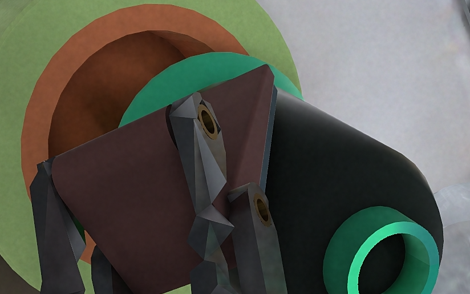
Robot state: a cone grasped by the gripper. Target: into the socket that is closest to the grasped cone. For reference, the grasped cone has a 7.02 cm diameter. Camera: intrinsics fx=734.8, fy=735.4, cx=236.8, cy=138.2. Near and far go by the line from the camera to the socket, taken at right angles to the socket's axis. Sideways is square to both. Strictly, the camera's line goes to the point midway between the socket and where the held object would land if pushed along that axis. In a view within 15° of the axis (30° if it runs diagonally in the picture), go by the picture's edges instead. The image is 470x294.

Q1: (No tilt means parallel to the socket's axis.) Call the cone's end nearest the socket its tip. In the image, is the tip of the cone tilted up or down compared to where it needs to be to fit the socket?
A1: up

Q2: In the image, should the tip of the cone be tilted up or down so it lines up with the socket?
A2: down

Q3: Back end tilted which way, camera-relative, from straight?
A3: Toward the camera.

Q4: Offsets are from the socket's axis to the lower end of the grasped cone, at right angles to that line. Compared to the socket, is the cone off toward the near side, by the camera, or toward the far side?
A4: Toward the far side, 17 mm.

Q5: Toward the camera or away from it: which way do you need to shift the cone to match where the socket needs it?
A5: Toward

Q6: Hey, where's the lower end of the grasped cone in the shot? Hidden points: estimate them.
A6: (216, 162)

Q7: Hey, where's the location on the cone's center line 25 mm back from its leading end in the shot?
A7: (248, 183)

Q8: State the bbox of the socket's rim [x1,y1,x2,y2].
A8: [48, 30, 249, 249]

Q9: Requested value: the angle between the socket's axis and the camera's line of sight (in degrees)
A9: 26

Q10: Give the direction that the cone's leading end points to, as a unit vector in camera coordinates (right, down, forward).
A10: [-0.39, -0.21, 0.90]

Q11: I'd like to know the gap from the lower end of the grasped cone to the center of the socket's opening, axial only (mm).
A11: 12

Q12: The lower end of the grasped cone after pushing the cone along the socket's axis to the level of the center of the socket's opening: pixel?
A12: (200, 155)
